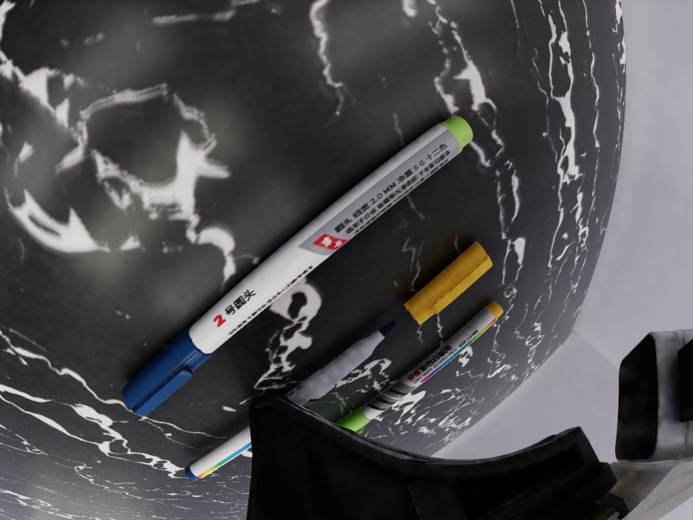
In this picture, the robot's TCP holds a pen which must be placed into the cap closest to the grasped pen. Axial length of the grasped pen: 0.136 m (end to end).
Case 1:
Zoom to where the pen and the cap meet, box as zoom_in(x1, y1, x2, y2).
zoom_in(350, 270, 460, 380)
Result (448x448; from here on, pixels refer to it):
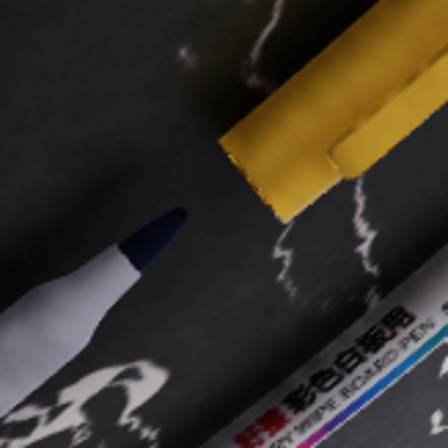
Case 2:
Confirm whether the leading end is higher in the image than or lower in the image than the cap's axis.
higher
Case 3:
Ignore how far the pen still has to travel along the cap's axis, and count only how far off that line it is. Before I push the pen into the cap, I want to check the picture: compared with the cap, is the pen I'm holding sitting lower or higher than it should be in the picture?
higher
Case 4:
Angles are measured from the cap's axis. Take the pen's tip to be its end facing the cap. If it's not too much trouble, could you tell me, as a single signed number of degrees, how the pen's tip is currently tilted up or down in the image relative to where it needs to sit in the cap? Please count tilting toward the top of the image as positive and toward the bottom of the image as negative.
+2°
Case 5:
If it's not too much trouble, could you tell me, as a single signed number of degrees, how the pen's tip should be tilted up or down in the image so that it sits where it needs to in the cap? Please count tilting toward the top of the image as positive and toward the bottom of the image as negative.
-2°
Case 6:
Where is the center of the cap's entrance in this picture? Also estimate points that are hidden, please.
(250, 182)
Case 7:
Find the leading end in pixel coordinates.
(185, 209)
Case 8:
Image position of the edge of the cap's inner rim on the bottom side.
(279, 218)
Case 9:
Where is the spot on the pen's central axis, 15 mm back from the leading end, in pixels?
(71, 307)
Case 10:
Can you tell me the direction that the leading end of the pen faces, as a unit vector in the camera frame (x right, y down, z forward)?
[0.76, -0.65, 0.01]
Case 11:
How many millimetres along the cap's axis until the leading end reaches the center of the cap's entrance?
6.8 mm
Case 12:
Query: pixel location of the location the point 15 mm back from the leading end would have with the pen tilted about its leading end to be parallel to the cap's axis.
(67, 302)
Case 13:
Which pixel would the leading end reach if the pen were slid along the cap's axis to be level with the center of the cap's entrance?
(238, 167)
